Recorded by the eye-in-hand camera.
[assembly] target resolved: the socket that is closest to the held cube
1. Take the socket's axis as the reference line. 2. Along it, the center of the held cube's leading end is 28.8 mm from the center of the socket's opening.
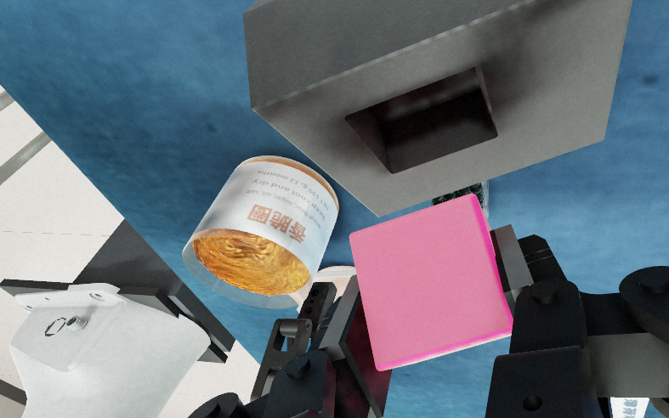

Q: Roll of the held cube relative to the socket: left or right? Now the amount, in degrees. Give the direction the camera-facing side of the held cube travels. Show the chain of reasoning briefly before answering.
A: Across its leading end, its midline runs from (370, 245) to (482, 209)
Matched to the socket, that would run from (370, 246) to (482, 209)
So it's rolled about 1° right
=> 1° right
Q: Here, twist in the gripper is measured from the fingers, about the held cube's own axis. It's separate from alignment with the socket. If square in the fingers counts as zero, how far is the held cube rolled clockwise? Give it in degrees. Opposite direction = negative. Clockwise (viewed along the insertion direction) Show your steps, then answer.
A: Across its leading end, its midline runs from (370, 245) to (482, 209)
Square in the fingers, that would run from (370, 246) to (482, 208)
So it's rolled about 1° clockwise
=> 1
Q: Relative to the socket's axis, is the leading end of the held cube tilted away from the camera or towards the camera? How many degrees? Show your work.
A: If it were straight, the held cube would be seen about 69° from end-on
It's seen about 73° from end-on
Its tail end leans 73 - 69 = 4° away from the camera, so its leading end points towards the camera
=> 4° towards
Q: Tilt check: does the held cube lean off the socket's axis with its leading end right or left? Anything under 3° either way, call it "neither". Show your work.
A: Leading end at (425, 227)
30 mm back along its center line: (452, 328)
If it were straight, that would be at (451, 327)
The difference has a component of 1.0 px right
At about 3.64 px/mm, that's 1.0 / 3.64 = 0.3 mm
Its tail end leans asin(0.3 / 30) = 1° that way, so its leading end points left
=> neither
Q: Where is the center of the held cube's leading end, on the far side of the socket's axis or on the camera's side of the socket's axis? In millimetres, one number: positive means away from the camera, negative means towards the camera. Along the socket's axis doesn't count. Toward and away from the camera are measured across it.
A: 7.7
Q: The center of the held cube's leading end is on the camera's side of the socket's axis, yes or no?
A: no
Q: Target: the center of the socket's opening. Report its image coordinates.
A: (429, 128)
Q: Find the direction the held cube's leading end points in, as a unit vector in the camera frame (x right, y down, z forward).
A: [-0.26, -0.90, 0.34]
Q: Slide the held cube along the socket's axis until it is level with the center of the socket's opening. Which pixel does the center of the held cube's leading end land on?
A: (405, 148)
